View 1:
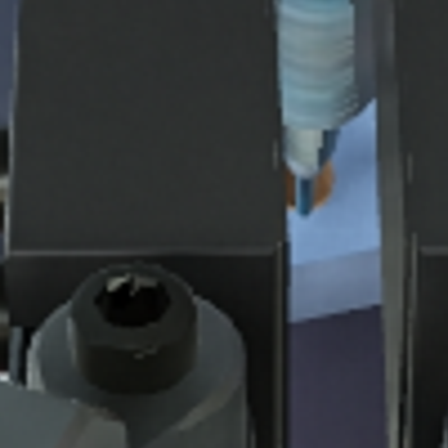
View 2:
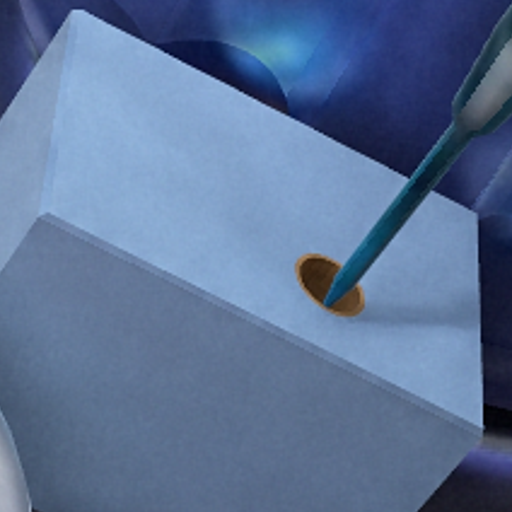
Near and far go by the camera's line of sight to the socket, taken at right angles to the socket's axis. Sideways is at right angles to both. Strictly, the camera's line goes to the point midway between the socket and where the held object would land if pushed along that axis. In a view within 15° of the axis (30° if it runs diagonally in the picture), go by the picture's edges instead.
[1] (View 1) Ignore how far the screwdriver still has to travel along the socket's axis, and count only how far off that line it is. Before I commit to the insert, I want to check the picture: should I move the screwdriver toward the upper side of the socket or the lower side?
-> Move it toward the upper side in the picture.
